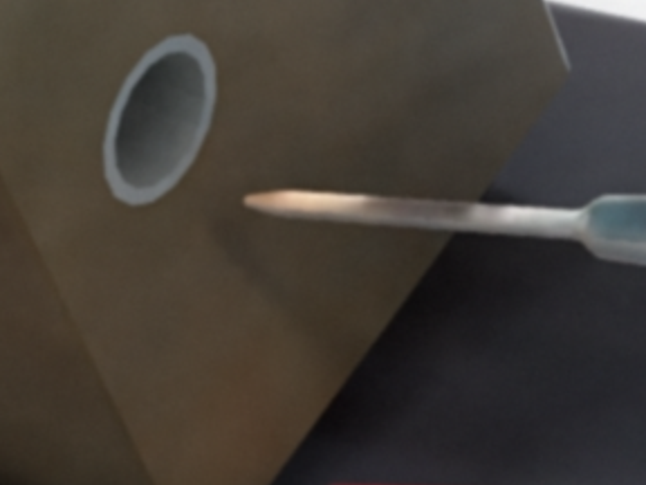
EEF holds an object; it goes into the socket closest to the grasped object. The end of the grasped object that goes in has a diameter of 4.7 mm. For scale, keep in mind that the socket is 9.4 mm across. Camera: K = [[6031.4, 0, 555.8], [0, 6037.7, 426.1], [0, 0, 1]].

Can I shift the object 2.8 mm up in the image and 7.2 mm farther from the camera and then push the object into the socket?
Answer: Not yet. That move goes the wrong way. Tilt the object's rear end 17° down in the image and 9° closer to the camera, pivoting on its leading end. Move the object 2.8 mm up in the image and 7.2 mm closer to the camera. Then slide it straight in.
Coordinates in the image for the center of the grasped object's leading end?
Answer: (244, 201)
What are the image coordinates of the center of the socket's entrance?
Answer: (160, 120)
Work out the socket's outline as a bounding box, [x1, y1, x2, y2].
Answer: [115, 50, 205, 189]
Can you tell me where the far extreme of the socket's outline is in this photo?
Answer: (196, 135)
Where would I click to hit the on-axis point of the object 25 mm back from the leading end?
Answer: (602, 226)
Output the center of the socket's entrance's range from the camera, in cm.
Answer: 39.7 cm
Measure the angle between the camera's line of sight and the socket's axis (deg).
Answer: 58°
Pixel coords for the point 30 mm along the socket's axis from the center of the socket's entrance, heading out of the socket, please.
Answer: (532, 275)
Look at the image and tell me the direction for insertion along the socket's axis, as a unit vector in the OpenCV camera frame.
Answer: [-0.81, -0.35, 0.46]
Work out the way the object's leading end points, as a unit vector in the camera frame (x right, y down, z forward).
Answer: [-0.95, -0.08, 0.31]
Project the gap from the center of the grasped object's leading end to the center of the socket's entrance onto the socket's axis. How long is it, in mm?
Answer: 4.0 mm
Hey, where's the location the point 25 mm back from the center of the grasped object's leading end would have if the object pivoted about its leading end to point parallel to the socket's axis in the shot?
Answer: (551, 330)
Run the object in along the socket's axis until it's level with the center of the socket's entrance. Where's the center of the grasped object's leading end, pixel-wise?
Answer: (197, 181)
